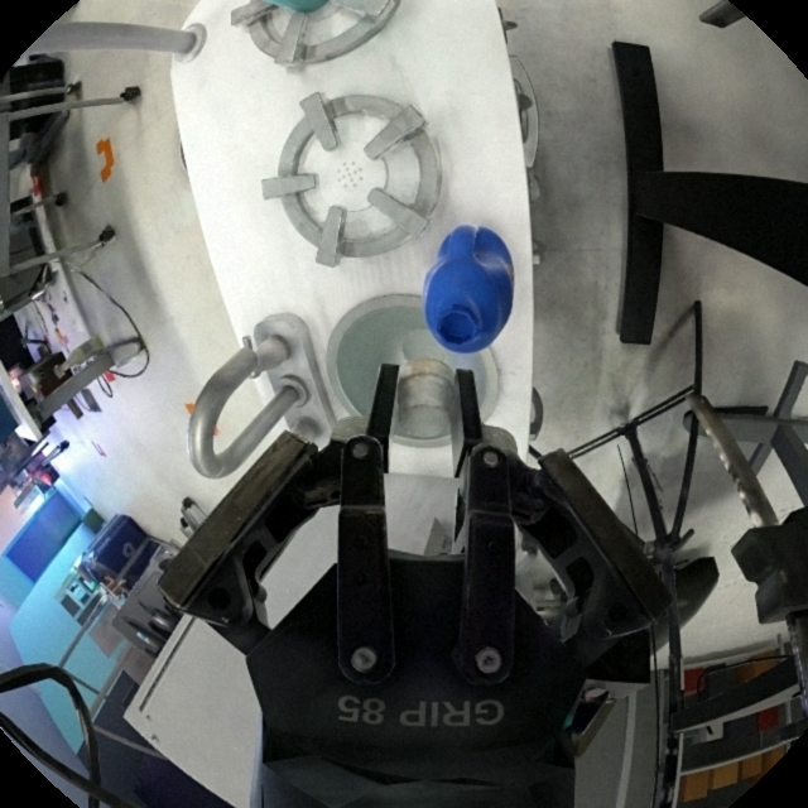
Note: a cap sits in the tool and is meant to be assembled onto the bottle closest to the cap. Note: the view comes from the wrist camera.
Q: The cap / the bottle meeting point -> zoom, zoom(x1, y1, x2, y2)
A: zoom(370, 270, 530, 430)
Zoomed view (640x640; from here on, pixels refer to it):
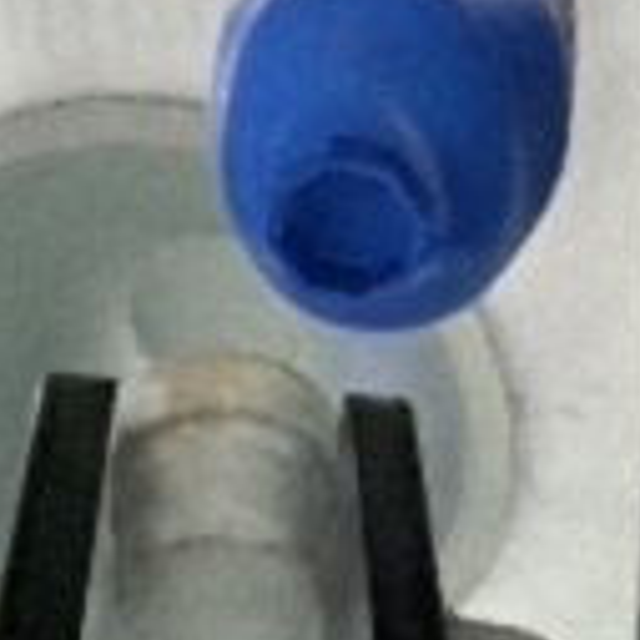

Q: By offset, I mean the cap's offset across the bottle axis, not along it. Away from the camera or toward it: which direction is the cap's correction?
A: Toward the camera.

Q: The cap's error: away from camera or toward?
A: Away from the camera.

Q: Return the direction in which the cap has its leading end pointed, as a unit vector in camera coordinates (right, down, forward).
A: [0.07, -0.70, 0.71]

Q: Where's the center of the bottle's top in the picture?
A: (345, 234)

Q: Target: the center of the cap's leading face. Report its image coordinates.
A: (221, 439)

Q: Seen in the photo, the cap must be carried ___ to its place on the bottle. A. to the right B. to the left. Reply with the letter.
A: A

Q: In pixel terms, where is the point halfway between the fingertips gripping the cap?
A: (222, 453)

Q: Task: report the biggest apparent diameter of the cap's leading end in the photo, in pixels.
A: 238 px

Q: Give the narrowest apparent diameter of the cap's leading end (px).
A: 179 px

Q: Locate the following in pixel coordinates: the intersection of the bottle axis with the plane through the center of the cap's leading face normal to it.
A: (294, 364)

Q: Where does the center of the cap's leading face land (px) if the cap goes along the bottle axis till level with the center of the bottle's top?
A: (282, 301)

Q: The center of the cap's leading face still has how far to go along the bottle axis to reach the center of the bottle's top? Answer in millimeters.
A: 32.9 mm

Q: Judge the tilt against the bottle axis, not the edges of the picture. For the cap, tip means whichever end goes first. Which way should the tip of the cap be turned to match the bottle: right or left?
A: Right

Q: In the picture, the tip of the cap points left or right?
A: left

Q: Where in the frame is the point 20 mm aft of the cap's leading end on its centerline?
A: (216, 579)

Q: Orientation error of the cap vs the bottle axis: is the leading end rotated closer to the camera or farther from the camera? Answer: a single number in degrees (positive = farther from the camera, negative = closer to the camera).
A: -4.6

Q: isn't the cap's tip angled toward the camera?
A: yes
